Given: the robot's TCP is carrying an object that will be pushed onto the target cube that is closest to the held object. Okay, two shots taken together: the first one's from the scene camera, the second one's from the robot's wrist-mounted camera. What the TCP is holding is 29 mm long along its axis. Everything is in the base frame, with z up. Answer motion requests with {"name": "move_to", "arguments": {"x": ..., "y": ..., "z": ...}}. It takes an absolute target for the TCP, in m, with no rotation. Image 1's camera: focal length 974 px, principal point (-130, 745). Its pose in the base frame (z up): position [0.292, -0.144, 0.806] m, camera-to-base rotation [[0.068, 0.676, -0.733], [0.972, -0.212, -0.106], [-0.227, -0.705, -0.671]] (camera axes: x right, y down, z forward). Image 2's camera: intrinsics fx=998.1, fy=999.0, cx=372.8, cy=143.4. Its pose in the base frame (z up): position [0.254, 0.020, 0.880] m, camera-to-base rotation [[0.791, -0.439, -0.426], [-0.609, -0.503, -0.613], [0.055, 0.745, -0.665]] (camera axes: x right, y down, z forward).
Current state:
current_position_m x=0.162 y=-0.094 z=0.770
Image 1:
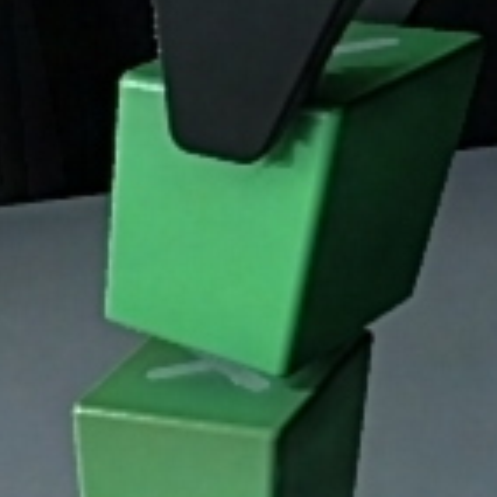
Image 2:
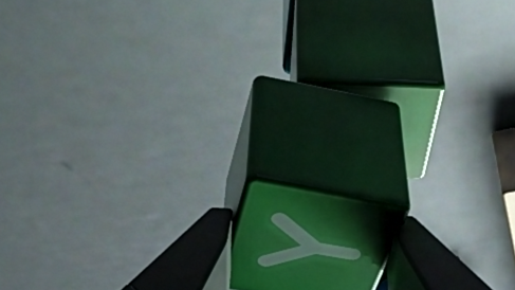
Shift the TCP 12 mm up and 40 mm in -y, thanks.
{"name": "move_to", "arguments": {"x": 0.162, "y": -0.134, "z": 0.782}}
